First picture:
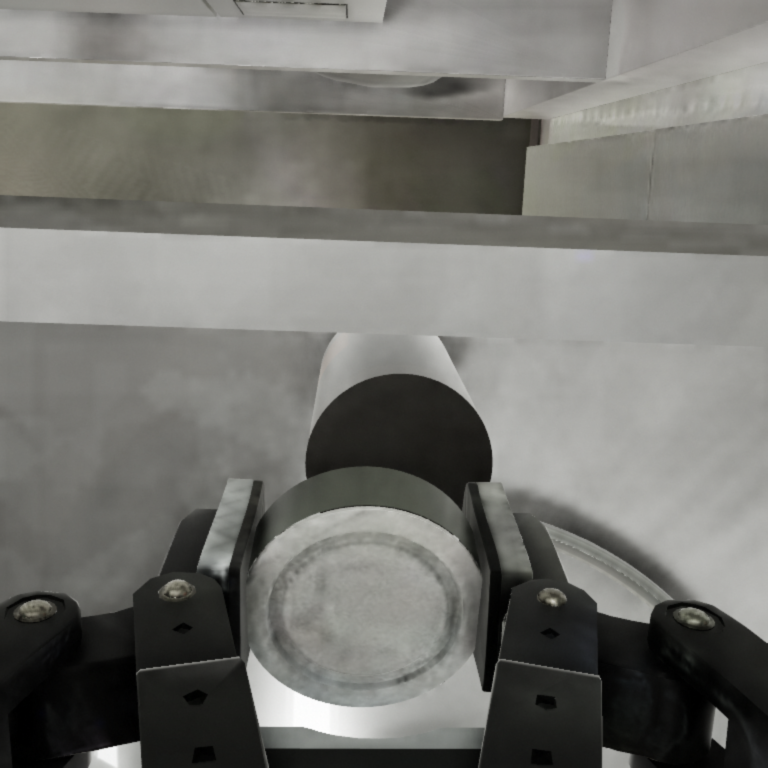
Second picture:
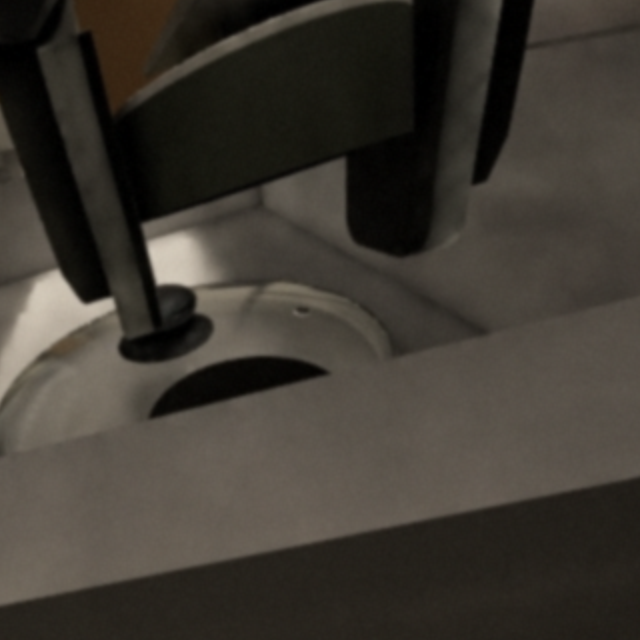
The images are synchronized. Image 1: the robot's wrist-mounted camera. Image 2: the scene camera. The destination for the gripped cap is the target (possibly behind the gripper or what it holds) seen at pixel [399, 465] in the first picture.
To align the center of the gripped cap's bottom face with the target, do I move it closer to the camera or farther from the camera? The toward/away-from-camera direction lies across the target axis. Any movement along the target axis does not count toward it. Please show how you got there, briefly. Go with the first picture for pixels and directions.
The first picture: leading end at (363,566), target at (399,465)
The second picture: leading end at (255,185), target at (242,410)
Let g be the gap along the axis, d the offset away from the first picture's camera, and s the offset to the right in the first picture
s ≈ -8.6 mm
In the first picture it looks 16.4 mm out along the axis: 0.31 g + 0.95 d + 0.07 s = 16.4
In the second picture it looks 34.2 mm out along the axis: 0.78 g + 0.6 d - 0.18 s = 34.2
Solving: g = 37.5 mm, d = 5.7 mm
Answer: closer
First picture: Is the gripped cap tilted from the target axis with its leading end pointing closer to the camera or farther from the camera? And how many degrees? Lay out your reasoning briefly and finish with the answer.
Leading end at (363,566)
10 mm back along its center line: (364,602)
If it were straight, that would be at (364,591)
The difference has a component of 11.6 px farther from the camera
At about 5.59 px/mm, that's 11.6 / 5.59 = 2.1 mm
Its back end leans asin(2.1 / 10) = 12° that way, so its leading end points closer to the camera
Answer: closer, 12°
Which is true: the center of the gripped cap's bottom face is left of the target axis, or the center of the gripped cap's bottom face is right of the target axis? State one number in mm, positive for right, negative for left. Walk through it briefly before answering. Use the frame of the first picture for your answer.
Leading end at (363,566), target at (399,465)
Gap along the axis ≈ 37.6 mm
Pushed straight on, it lands at (361,492)
Its miss has a component of 40.2 px left
Scale that way ≈ 4.67 px/mm
Offset = 40.2 / 4.67 = 8.6 mm
Answer: -8.6
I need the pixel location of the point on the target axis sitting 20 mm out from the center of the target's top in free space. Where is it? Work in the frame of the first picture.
(404,497)
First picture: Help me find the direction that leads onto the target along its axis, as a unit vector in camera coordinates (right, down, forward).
[-0.03, -0.23, 0.97]
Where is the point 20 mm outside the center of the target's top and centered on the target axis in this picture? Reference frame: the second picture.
(229,319)
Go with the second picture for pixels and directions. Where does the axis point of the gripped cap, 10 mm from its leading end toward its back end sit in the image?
(244,108)
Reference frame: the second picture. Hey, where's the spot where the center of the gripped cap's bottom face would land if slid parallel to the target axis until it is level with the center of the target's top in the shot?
(271,383)
